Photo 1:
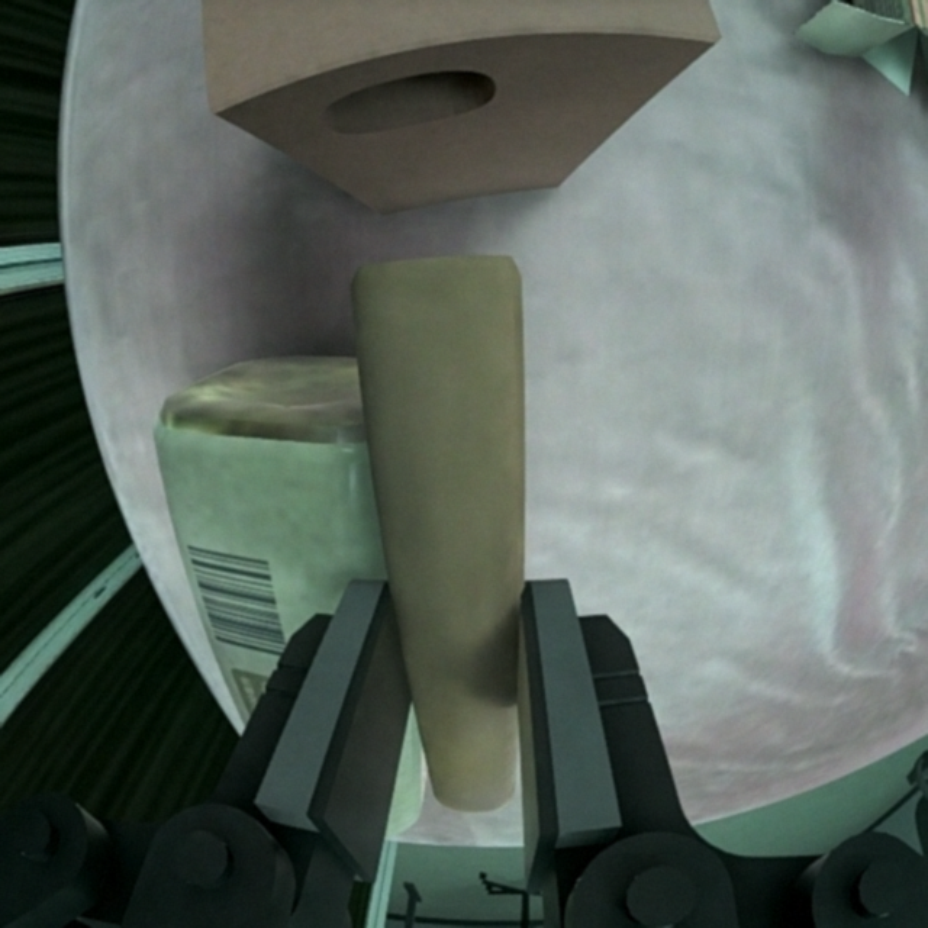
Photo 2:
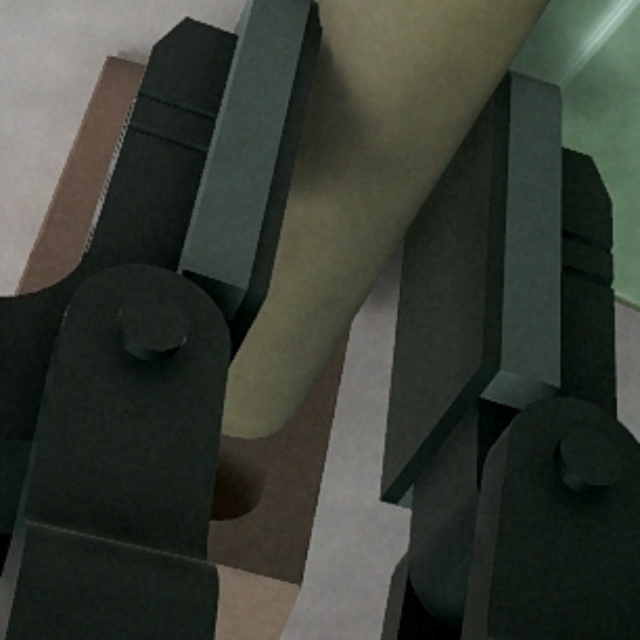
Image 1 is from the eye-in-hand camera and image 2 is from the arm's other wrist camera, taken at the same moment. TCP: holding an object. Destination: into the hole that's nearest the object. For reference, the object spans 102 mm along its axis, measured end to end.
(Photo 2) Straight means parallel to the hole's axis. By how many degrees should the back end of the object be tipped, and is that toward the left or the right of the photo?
7°, toward the left.

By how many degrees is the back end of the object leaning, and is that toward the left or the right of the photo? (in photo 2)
7°, toward the right.
